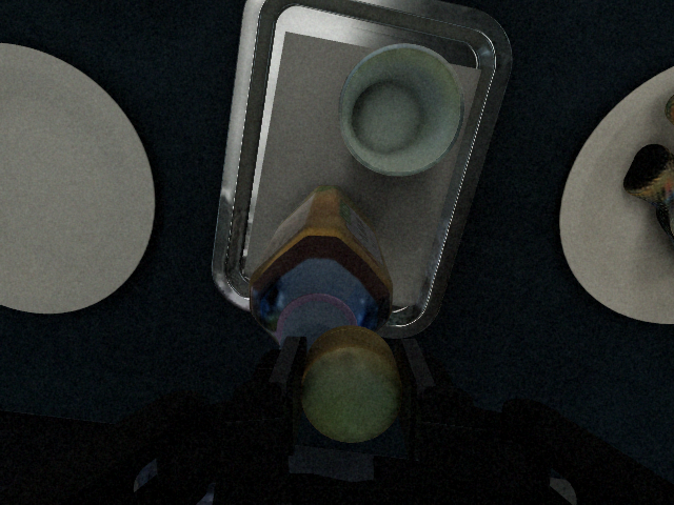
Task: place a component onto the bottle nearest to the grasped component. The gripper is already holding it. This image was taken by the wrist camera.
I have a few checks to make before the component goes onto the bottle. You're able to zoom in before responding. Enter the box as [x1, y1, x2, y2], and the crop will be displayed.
[170, 235, 440, 505]
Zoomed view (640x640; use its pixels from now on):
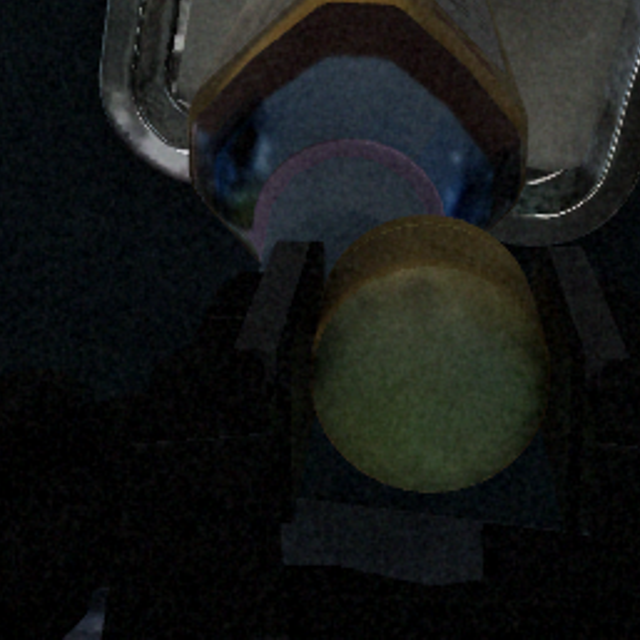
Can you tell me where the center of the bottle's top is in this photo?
(343, 289)
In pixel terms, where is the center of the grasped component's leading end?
(426, 318)
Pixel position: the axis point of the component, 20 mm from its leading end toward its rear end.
(428, 377)
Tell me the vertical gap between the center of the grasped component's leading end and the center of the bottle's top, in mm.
8.9 mm
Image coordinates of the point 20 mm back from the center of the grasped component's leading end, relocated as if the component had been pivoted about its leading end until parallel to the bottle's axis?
(428, 401)
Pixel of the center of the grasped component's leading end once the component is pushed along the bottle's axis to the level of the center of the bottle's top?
(425, 288)
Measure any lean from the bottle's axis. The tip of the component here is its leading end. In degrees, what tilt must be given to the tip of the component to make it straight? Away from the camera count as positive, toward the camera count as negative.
-10°
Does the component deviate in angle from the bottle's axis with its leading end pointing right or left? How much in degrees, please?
Right, 1 degree
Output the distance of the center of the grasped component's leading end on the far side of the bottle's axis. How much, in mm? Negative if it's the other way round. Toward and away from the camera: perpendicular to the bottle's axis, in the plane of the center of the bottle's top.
-1.0
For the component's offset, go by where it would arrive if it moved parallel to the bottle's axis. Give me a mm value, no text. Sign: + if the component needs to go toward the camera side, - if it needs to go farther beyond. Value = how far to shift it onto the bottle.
-1.0
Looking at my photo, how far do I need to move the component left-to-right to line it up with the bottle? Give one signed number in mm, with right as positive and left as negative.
-12.9 mm
